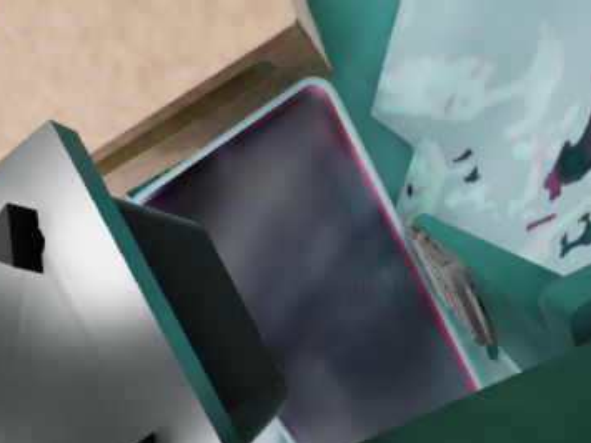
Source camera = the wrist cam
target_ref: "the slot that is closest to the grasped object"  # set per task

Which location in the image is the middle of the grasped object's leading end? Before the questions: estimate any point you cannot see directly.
[218, 141]
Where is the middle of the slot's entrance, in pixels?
[150, 139]
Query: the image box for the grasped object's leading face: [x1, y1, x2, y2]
[125, 69, 314, 200]
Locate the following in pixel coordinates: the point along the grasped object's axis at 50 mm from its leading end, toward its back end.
[301, 278]
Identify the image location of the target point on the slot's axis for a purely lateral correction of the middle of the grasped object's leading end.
[165, 166]
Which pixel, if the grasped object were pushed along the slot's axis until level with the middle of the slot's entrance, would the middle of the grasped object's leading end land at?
[204, 113]
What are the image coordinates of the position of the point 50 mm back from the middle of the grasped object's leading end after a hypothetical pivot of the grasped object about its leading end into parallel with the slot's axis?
[288, 283]
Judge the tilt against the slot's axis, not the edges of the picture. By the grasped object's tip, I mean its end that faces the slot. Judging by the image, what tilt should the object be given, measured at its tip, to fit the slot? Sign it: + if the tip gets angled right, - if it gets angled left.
5°
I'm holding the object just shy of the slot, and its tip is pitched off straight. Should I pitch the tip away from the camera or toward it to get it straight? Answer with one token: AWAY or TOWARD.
TOWARD
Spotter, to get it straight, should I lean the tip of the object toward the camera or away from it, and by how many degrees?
Toward the camera, 5°
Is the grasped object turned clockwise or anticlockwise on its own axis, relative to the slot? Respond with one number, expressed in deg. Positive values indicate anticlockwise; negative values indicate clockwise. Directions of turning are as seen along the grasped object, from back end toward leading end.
-9
